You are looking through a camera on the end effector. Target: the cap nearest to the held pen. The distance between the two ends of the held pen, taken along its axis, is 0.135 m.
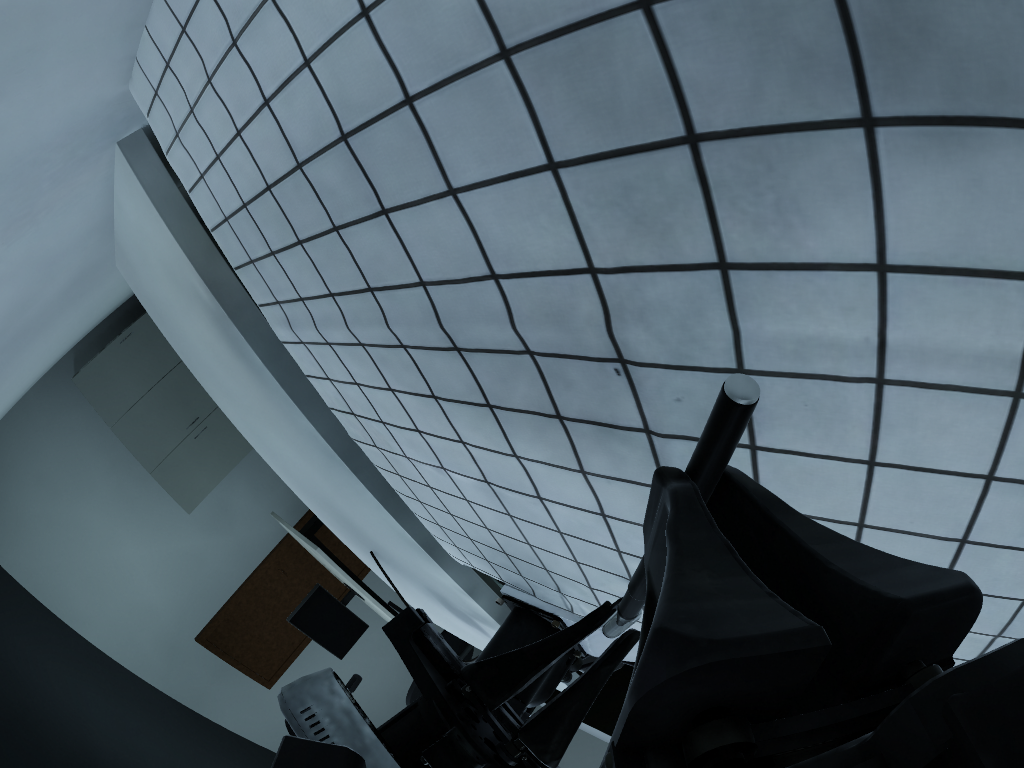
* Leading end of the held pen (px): [620, 622]
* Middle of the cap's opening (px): [630, 611]
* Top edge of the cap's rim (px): [629, 601]
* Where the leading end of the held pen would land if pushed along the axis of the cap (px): [618, 624]
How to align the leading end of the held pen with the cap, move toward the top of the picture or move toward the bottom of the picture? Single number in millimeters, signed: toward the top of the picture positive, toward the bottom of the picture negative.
+5
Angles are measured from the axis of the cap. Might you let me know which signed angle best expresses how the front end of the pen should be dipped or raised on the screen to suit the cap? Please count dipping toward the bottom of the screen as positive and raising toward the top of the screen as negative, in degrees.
-7°
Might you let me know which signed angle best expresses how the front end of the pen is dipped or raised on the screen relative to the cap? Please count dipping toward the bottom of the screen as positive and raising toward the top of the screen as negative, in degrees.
+7°
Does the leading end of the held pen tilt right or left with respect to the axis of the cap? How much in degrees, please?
0°
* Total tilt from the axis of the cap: 7°
